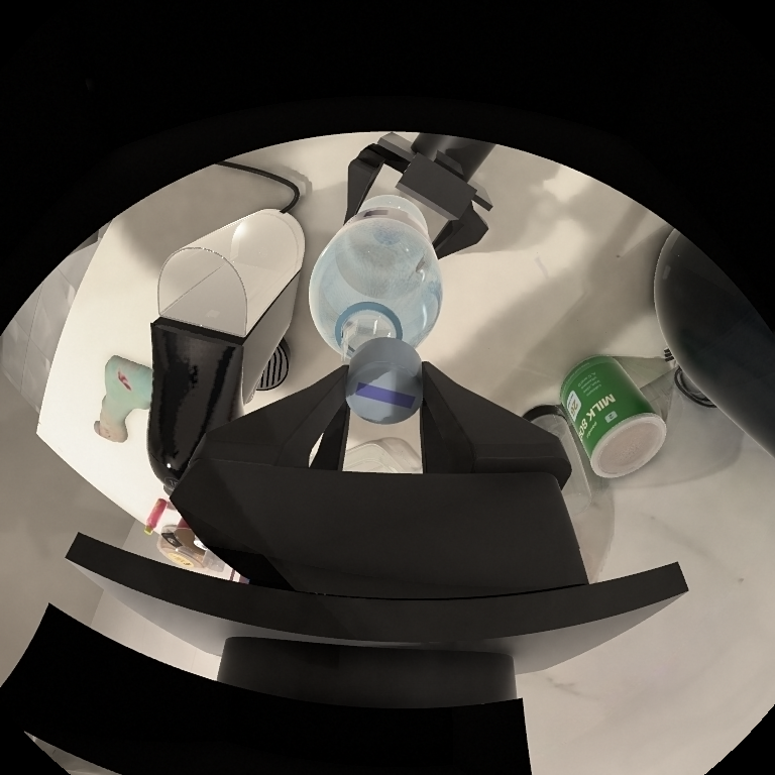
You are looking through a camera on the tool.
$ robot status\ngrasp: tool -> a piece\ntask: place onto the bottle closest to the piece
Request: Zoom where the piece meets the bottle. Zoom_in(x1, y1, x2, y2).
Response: zoom_in(280, 280, 460, 460)
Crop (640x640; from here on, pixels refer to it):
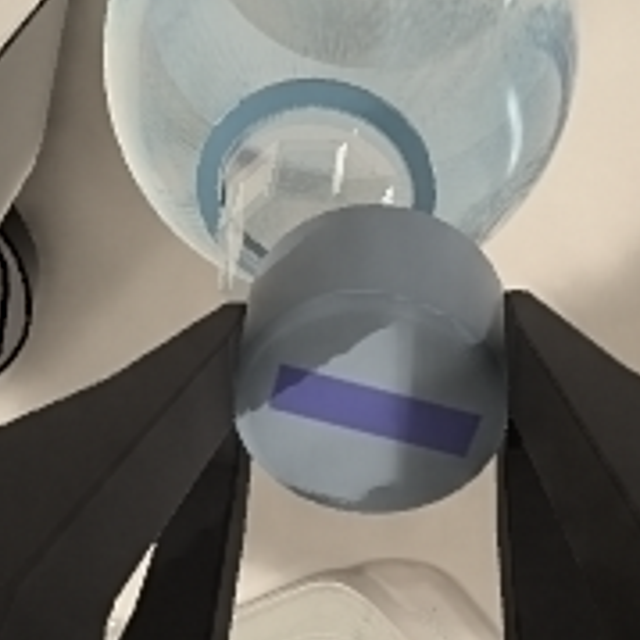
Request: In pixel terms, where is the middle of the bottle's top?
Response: [302, 265]
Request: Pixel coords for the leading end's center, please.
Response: [376, 319]
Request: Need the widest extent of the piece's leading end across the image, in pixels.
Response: 259 px
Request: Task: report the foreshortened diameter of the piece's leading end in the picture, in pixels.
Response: 218 px
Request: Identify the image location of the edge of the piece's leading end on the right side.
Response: [505, 336]
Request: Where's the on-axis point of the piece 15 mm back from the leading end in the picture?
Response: [370, 401]
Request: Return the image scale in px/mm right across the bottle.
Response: 8.1
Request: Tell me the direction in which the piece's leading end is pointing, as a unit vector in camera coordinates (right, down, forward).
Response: [0.04, -0.58, 0.81]
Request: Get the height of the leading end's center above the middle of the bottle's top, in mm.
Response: 17 mm
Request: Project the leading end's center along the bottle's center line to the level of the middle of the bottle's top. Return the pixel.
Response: [383, 240]
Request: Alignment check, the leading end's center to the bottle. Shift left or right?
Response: left
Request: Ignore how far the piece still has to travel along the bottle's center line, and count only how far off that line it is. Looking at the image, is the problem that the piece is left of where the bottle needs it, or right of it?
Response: It's right of it.
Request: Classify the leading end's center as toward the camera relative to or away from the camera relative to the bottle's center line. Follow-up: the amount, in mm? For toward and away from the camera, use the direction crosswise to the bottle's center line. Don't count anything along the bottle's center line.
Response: toward, 5 mm
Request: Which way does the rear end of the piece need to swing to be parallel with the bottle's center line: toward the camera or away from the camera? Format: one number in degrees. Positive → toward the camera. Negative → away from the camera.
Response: -1
